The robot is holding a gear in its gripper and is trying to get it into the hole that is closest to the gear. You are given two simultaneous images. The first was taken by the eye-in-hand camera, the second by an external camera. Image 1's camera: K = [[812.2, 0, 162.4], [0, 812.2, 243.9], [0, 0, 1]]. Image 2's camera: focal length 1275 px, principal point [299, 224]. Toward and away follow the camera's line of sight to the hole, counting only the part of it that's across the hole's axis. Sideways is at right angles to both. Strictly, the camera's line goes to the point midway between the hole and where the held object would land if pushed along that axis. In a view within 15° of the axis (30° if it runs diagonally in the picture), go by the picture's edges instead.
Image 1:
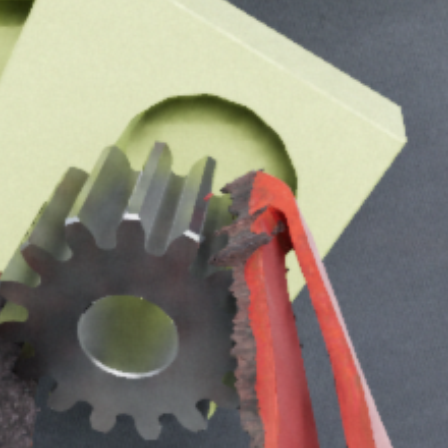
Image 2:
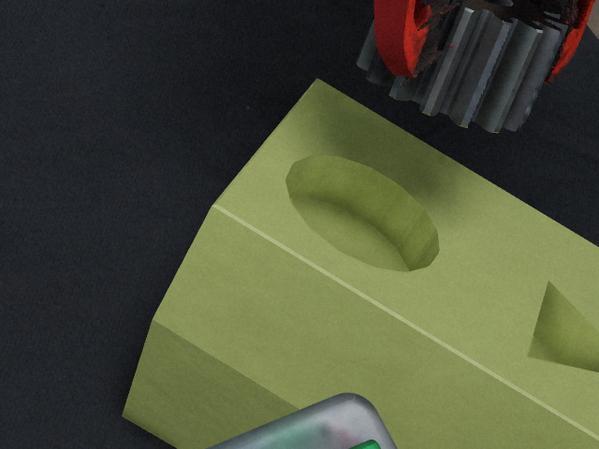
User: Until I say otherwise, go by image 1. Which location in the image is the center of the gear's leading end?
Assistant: [155, 250]

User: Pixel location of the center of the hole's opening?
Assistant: [199, 191]

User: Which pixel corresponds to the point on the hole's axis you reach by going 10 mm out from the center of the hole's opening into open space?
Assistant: [190, 205]

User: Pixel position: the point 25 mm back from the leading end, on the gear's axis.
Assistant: [128, 336]

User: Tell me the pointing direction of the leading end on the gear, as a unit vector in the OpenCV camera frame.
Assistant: [0.16, -0.52, 0.84]

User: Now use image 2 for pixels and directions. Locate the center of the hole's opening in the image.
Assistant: [363, 211]

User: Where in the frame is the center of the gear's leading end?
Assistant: [440, 91]

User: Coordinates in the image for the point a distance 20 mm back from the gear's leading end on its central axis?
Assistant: [472, 12]

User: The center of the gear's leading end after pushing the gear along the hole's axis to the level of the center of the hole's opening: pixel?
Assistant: [365, 212]

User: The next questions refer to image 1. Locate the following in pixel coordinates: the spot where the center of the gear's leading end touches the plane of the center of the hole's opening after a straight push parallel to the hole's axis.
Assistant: [197, 189]

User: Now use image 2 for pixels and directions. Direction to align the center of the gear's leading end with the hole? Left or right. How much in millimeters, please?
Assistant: left, 1 mm

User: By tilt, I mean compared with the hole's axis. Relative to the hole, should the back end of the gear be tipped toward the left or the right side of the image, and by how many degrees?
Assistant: Toward the right side, 9 degrees

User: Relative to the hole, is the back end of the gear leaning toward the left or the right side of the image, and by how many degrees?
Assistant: Toward the left side, 9 degrees

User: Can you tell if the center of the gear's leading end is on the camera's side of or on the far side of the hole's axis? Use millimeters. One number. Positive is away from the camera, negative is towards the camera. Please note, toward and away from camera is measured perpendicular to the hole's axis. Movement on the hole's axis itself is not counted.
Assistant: 0

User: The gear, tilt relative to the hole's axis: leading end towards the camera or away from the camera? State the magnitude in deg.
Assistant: towards, 8 degrees

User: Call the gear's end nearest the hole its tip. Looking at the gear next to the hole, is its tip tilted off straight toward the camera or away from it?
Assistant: Its tip is tilted off toward the camera.

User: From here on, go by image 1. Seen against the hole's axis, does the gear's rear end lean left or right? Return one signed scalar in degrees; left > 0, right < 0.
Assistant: -4
